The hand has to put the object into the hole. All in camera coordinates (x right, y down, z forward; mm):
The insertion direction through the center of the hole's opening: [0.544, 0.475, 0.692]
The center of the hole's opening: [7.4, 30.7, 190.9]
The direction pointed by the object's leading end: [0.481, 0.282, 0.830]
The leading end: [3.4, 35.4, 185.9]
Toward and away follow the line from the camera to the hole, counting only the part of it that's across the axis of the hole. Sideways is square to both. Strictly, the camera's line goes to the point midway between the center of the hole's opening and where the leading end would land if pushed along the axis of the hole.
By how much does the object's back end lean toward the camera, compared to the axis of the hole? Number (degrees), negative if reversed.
12
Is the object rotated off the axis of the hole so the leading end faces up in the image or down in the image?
Up
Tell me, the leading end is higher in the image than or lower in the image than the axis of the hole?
Lower
